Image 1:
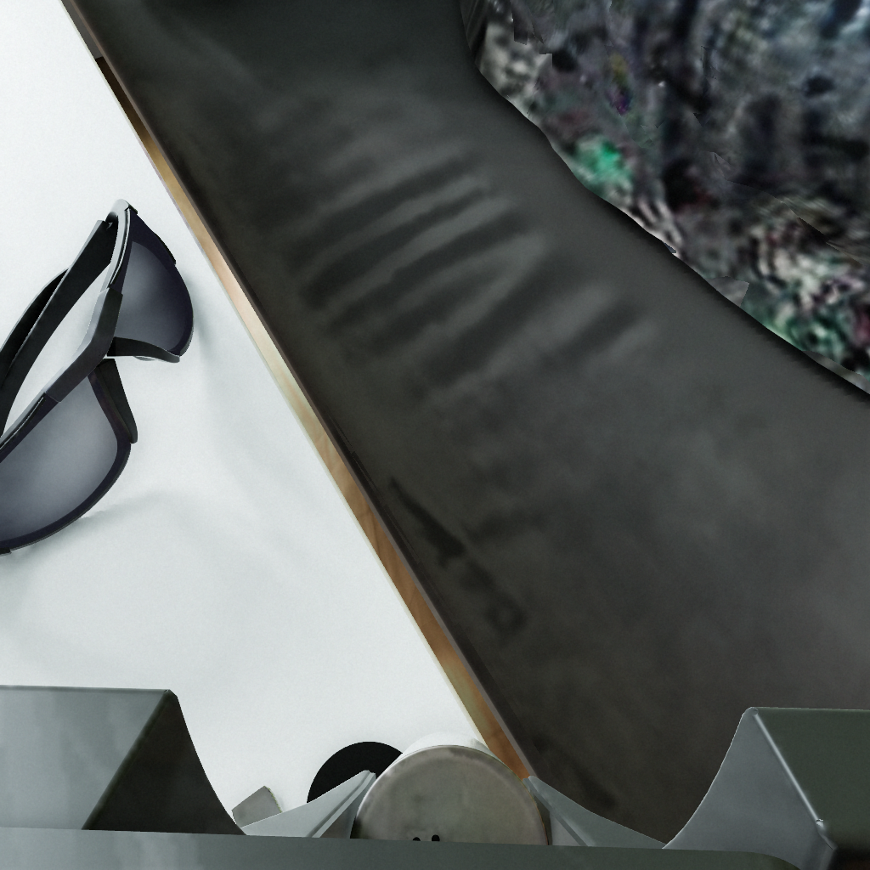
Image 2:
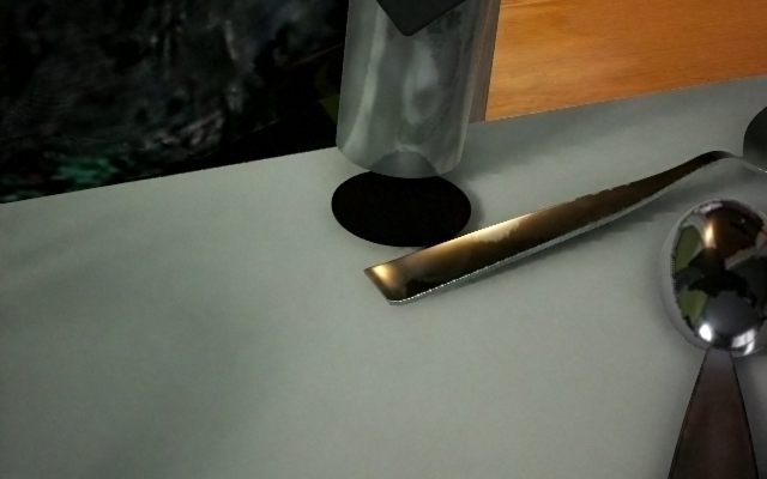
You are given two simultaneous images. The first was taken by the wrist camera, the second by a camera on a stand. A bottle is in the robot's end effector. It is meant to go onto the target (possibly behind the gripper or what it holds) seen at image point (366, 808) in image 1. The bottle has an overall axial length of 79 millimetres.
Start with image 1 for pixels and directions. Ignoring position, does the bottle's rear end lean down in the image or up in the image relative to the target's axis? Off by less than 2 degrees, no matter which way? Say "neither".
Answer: Down
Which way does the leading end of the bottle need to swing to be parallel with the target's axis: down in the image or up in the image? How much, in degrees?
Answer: Down, 4 degrees
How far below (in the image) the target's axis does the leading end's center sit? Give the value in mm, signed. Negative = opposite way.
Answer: -2.7
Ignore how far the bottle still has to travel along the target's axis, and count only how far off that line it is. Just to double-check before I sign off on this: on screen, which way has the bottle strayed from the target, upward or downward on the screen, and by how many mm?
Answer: Upward, 2.7 mm
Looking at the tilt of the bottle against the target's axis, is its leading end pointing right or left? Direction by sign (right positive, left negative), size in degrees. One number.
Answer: -1
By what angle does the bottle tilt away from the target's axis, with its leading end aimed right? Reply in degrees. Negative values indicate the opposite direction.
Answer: -1
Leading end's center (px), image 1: [448, 797]
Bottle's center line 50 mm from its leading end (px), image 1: [448, 827]
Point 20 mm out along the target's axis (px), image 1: [356, 812]
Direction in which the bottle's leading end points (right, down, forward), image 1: [0.02, 0.37, 0.93]
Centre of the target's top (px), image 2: [401, 202]
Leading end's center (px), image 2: [398, 146]
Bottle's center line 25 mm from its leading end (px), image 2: [412, 52]
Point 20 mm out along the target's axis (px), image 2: [406, 125]
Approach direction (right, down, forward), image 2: [-0.05, 0.82, 0.57]
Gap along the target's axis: 3.2 mm
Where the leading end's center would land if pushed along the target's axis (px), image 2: [398, 157]
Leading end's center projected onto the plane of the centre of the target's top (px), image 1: [448, 796]
